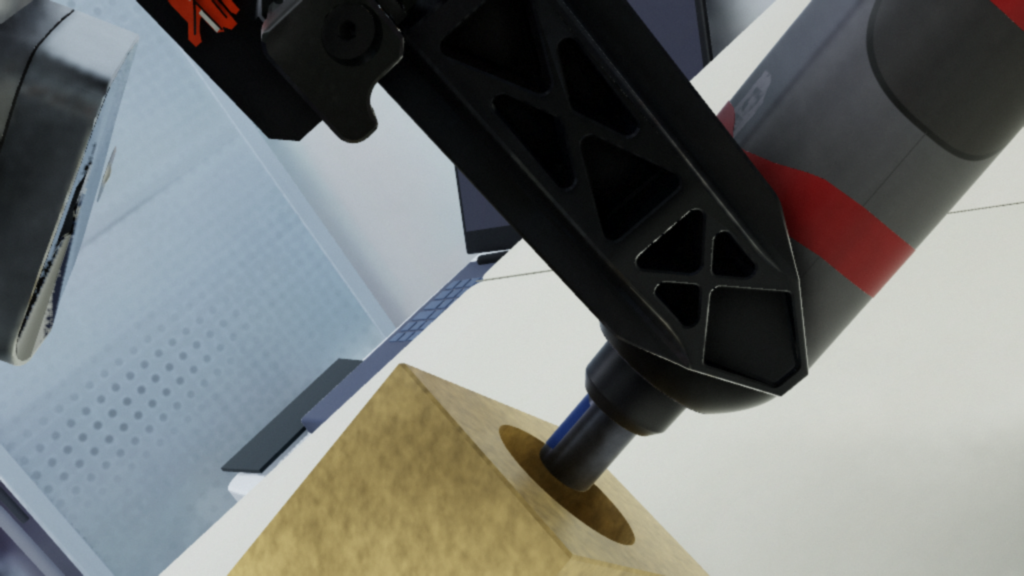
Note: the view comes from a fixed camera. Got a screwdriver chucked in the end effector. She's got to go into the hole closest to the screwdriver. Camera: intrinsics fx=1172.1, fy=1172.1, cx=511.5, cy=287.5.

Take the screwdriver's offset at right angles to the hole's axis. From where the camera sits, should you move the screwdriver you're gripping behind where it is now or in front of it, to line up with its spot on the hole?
Behind
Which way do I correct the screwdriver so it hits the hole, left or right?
right
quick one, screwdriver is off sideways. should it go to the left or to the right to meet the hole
to the right
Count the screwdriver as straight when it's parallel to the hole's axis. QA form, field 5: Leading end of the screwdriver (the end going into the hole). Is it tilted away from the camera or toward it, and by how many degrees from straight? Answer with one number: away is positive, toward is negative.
7.8°
